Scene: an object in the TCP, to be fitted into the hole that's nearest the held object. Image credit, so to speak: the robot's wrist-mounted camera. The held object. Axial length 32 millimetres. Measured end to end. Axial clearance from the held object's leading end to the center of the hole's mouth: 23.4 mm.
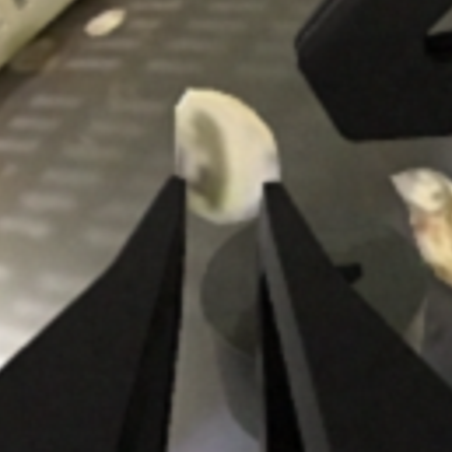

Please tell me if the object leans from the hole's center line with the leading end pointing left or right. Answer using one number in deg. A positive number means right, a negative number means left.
-1
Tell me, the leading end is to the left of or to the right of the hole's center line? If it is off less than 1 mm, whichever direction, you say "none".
left
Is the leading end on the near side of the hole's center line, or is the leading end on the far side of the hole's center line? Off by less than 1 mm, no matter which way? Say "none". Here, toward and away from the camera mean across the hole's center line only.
near side
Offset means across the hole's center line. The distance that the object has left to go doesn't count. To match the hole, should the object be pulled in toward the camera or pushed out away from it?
Pushed out
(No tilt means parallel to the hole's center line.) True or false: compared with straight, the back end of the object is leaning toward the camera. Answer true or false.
true
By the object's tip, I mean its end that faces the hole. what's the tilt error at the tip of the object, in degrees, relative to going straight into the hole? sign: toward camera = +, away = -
-11°
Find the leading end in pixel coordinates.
x=234, y=220
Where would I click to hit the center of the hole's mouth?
x=312, y=277
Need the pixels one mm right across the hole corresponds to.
4.6
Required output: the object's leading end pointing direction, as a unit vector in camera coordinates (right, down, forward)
[0.14, 0.70, 0.70]
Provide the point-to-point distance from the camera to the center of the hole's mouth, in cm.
14.3 cm
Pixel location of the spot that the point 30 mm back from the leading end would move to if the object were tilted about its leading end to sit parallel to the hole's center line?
x=209, y=78
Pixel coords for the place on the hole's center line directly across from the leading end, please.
x=305, y=192
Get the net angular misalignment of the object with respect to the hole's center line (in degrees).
11°
